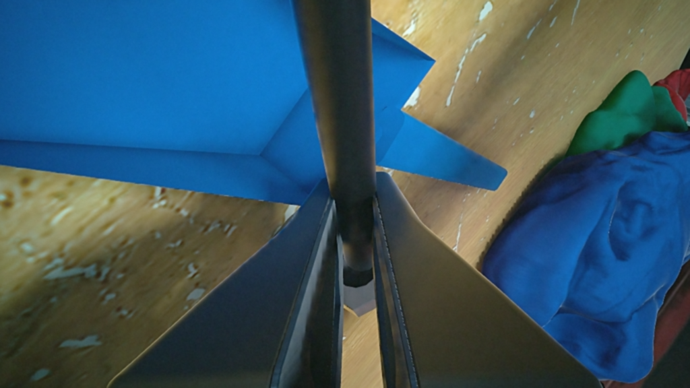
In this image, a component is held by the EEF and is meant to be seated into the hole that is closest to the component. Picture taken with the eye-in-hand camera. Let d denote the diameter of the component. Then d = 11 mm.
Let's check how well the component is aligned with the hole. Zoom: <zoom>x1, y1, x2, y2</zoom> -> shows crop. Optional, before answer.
<zoom>300, 200, 420, 320</zoom>
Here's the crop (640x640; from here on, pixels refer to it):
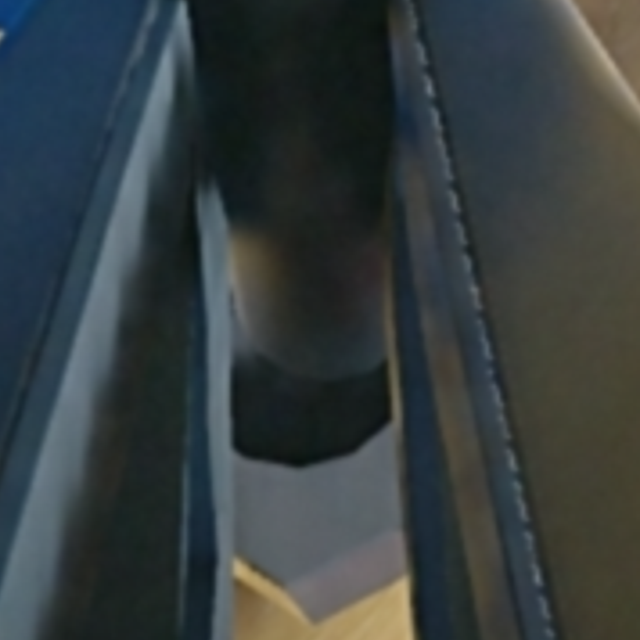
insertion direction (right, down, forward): [0.12, 0.37, 0.92]
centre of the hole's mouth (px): [296, 343]
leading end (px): [328, 299]
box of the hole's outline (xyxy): [176, 225, 418, 466]
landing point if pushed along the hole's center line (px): [331, 307]

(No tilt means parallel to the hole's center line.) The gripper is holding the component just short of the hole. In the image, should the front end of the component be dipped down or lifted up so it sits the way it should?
up

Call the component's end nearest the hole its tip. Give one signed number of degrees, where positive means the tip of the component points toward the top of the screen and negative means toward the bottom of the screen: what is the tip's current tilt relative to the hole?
-7.7

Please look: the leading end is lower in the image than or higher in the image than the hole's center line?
higher

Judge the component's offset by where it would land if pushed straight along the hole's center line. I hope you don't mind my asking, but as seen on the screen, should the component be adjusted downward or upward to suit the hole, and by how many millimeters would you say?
Downward, 2.2 mm
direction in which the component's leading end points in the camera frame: [0.08, 0.50, 0.86]
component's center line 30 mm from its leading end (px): [301, 68]
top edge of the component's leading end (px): [328, 214]
